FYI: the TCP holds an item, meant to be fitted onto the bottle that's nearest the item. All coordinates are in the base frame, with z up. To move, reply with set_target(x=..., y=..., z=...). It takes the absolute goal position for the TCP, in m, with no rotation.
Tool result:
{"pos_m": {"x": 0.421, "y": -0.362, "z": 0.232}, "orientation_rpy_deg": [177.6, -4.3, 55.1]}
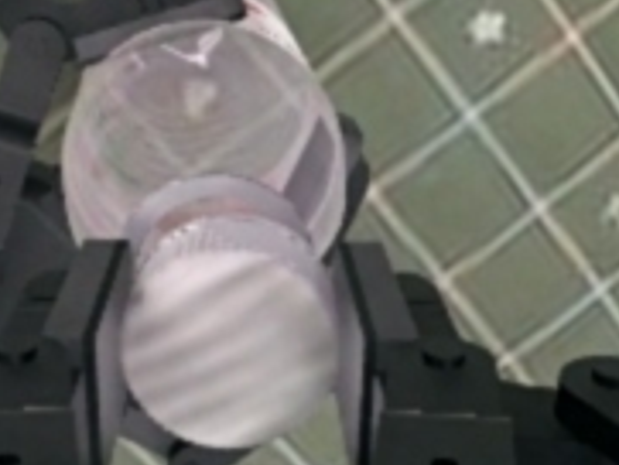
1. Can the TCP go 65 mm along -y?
set_target(x=0.421, y=-0.427, z=0.232)
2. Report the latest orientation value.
[177.6, -4.3, 55.1]
